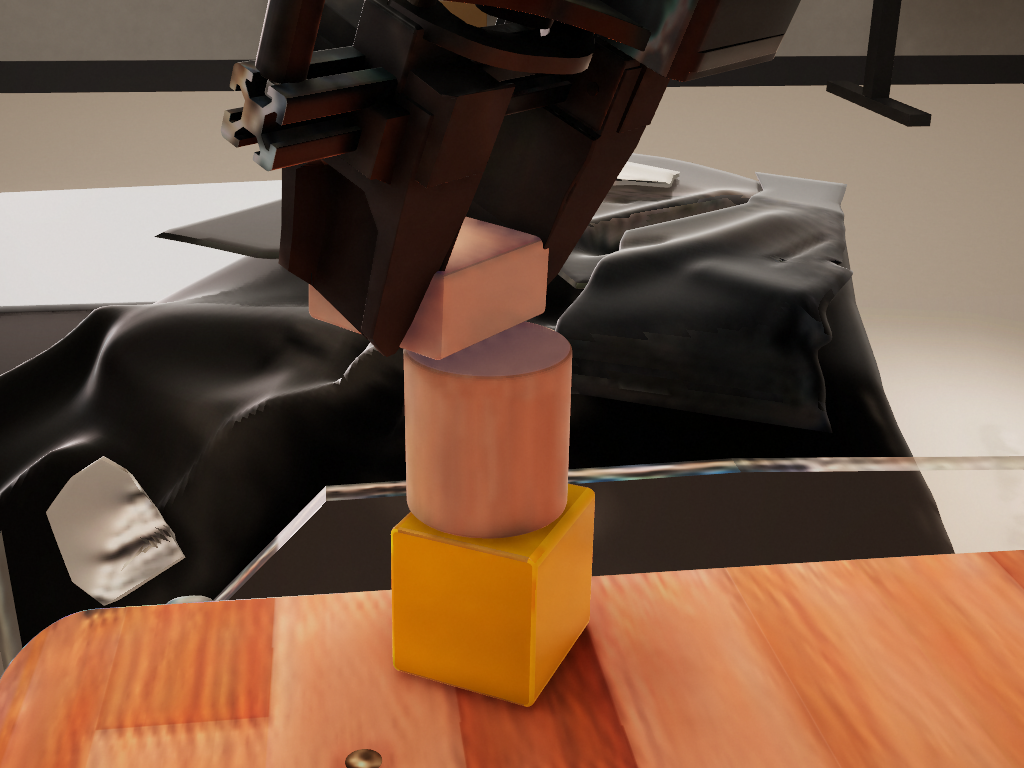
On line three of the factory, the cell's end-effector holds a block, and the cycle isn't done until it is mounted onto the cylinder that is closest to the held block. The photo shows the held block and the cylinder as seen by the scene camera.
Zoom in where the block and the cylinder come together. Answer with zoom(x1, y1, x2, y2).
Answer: zoom(190, 130, 620, 560)
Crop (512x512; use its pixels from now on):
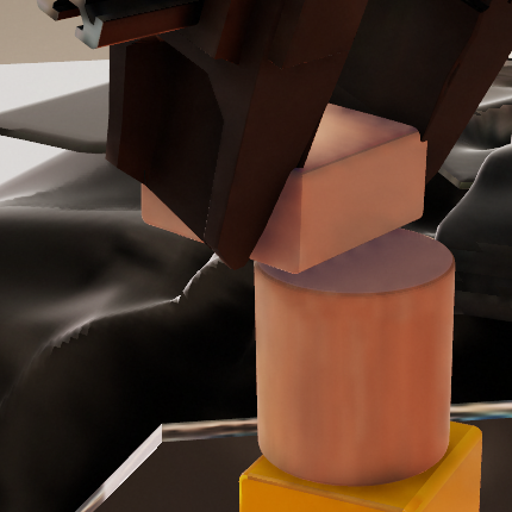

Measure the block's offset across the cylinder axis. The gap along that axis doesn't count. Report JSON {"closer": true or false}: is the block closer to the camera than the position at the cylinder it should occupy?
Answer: {"closer": false}

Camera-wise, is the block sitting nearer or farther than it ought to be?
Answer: farther

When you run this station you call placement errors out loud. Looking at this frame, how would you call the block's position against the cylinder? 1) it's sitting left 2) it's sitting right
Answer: 1

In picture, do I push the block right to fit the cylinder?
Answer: Yes

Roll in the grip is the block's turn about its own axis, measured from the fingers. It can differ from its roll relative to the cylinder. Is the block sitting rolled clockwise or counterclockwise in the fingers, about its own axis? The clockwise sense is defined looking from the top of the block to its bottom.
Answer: Counterclockwise

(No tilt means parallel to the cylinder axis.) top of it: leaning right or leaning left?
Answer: right

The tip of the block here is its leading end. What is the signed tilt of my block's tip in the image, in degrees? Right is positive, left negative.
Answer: -2°

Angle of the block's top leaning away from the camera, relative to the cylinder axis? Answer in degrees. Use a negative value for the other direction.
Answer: -1

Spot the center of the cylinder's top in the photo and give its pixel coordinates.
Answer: (354, 255)

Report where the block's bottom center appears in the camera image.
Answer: (283, 221)

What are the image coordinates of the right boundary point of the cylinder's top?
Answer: (455, 255)

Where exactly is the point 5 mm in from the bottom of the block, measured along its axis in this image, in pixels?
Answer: (284, 188)

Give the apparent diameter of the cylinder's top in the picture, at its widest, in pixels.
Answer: 201 px

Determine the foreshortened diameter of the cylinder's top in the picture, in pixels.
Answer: 70 px

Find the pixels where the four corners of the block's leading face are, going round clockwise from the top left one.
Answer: (137, 222), (271, 174), (424, 220), (298, 277)

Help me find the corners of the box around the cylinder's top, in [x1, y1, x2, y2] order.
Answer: [254, 223, 455, 293]

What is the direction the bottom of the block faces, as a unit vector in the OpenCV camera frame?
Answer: [-0.05, 0.91, 0.40]

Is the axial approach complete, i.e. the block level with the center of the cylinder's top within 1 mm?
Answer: No

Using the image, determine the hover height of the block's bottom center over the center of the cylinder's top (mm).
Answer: 3.7 mm

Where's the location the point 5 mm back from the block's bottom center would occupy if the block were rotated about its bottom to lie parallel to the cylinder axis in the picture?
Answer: (283, 188)

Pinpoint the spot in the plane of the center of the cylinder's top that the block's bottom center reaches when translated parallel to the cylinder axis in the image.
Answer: (284, 245)

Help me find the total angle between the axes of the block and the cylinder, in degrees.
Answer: 3°
